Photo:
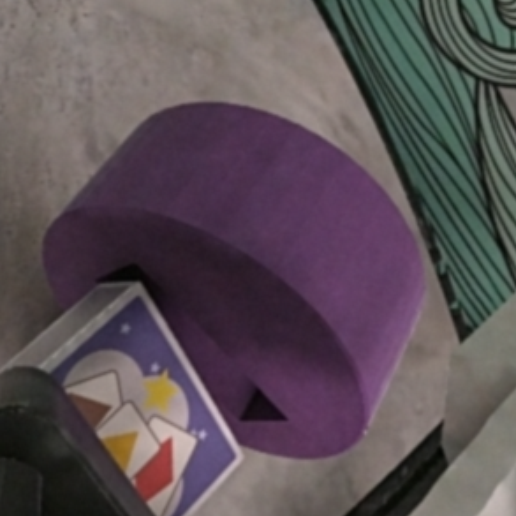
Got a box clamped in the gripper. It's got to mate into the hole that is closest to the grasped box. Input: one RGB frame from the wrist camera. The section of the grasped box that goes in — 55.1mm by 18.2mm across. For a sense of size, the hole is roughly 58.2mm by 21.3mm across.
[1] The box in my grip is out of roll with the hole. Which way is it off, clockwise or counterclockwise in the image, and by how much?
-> Clockwise, by 8.6°.

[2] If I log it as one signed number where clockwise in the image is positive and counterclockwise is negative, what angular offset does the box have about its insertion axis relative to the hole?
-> 8.6°

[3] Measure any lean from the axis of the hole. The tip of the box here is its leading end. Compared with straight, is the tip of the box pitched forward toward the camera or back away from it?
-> The tip is pitched back away from the camera.

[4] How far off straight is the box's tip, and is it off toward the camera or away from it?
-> 1.6°, away from the camera

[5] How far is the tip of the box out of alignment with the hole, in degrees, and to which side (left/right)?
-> 11.1 degrees, right

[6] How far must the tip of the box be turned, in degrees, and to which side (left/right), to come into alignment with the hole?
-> 11.1 degrees, left

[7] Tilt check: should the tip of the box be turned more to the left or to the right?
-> left
